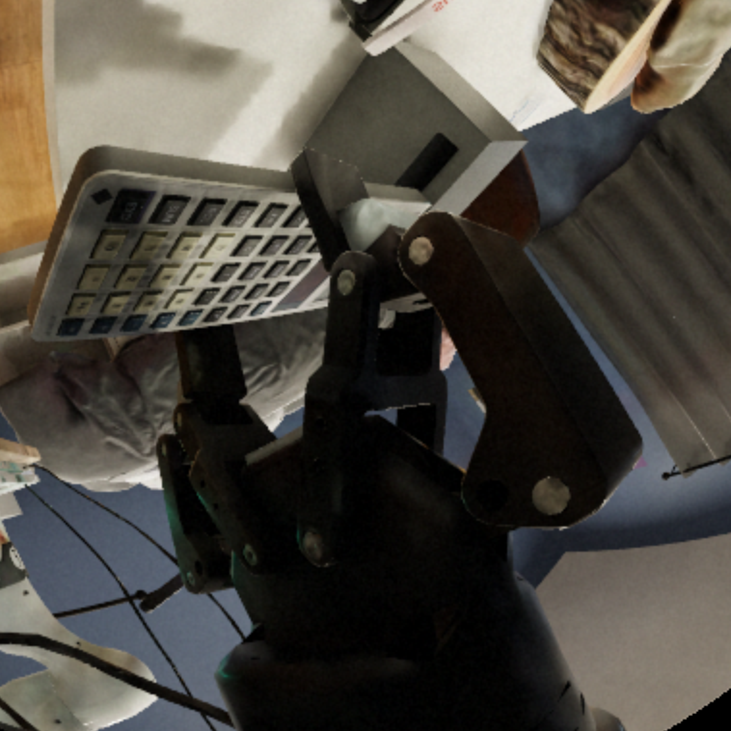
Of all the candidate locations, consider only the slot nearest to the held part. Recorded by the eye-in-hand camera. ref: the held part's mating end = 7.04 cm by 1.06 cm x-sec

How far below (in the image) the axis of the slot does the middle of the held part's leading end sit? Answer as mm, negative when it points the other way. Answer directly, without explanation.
+20.9
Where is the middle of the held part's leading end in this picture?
(370, 251)
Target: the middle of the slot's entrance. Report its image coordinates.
(401, 194)
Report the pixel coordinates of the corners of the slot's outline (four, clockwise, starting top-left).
(439, 129), (458, 149), (367, 251), (352, 232)
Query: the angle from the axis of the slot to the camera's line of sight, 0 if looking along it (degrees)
32
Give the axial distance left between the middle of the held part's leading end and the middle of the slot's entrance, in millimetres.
29.8
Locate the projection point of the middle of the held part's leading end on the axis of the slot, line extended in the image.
(366, 201)
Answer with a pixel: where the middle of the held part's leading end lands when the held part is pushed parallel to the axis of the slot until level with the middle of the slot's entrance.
(405, 238)
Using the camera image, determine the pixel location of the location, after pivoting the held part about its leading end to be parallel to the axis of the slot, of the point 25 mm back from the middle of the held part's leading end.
(333, 263)
